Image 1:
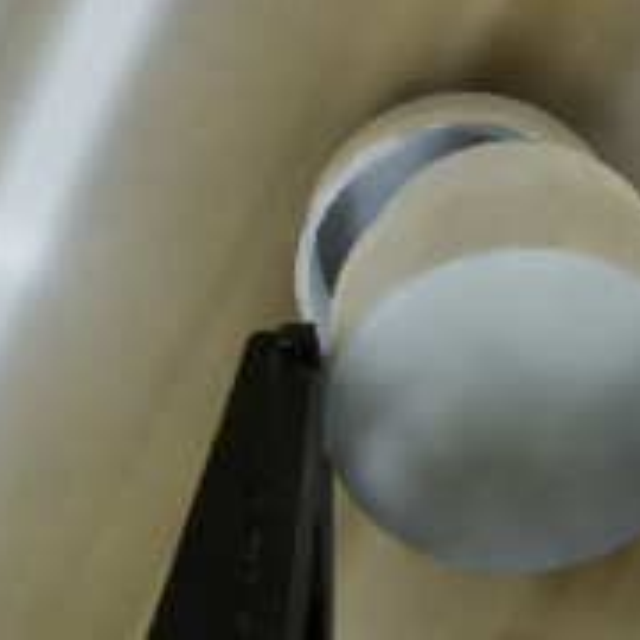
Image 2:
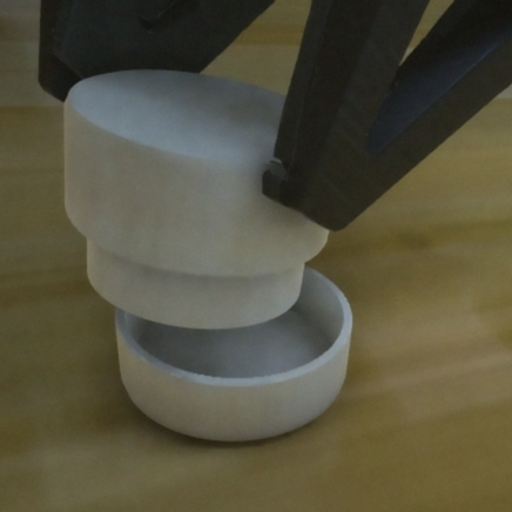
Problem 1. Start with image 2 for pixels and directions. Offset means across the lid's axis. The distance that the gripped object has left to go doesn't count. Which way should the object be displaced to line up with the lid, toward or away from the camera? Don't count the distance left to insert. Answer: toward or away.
toward
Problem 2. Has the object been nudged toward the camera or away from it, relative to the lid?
Away from it
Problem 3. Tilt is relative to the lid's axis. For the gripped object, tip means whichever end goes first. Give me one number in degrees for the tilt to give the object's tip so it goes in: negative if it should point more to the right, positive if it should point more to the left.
-5°
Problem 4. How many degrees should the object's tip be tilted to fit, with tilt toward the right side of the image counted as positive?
5°
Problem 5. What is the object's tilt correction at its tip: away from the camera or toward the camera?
The tip needs 5° away from the camera.
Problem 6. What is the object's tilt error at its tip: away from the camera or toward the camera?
The tip is off by 5° toward the camera.
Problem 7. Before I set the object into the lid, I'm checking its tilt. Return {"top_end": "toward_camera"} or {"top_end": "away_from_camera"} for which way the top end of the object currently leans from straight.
{"top_end": "away_from_camera"}
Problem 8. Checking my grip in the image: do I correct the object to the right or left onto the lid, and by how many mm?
Right, 6 mm
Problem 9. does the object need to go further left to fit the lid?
no
